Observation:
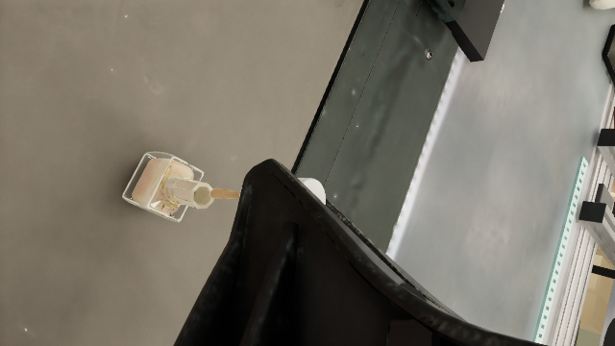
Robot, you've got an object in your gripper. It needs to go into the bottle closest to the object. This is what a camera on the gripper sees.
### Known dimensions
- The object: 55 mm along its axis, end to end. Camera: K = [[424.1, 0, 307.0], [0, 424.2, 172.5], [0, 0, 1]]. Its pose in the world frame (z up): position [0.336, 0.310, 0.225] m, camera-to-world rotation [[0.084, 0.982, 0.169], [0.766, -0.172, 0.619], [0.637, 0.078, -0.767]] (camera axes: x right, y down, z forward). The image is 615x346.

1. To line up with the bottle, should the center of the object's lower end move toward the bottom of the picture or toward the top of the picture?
down

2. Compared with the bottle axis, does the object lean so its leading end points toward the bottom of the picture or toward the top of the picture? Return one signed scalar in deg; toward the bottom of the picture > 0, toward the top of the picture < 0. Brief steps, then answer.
Leading end at (211, 192)
10 mm back along its center line: (226, 194)
If it were straight, that would be at (223, 195)
The difference has a component of 2.4 px toward the top of the picture
At about 2.54 px/mm, that's 2.4 / 2.54 = 0.9 mm
Its rear end leans asin(0.9 / 10) = 5° that way, so its leading end points toward the bottom of the picture
Final answer: 5

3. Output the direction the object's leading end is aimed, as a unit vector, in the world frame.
[0.03, -0.16, -0.99]

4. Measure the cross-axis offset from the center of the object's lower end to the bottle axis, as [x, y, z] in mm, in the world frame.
[0.9, -3.1, 0.0]

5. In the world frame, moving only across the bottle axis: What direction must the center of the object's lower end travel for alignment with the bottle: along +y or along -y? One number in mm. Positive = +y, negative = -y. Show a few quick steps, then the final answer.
Move toward the bottom of the picture ≈ 2.1 mm, along [0.91, -0.42, 0.00]
Move to the far side ≈ -2.5 mm, along [0.42, 0.91, 0.00]
y: 2.1 × -0.42 + -2.5 × 0.91 = -3.2 mm
Final answer: -3.2

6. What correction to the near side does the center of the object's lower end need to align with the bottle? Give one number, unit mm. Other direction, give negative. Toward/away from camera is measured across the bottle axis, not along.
2.5

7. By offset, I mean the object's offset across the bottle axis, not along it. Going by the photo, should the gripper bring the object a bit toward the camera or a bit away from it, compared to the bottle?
A bit toward the camera, 2.5 mm.

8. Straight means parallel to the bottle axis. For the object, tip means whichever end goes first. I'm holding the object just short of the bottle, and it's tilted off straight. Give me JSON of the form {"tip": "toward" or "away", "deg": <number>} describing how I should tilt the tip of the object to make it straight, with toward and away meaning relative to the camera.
{"tip": "away", "deg": 7}
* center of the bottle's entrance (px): (202, 195)
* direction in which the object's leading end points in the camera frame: [-0.75, -0.02, 0.66]
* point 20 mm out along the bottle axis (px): (226, 202)
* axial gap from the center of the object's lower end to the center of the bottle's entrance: 2.1 mm
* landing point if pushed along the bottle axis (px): (209, 192)
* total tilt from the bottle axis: 9 deg
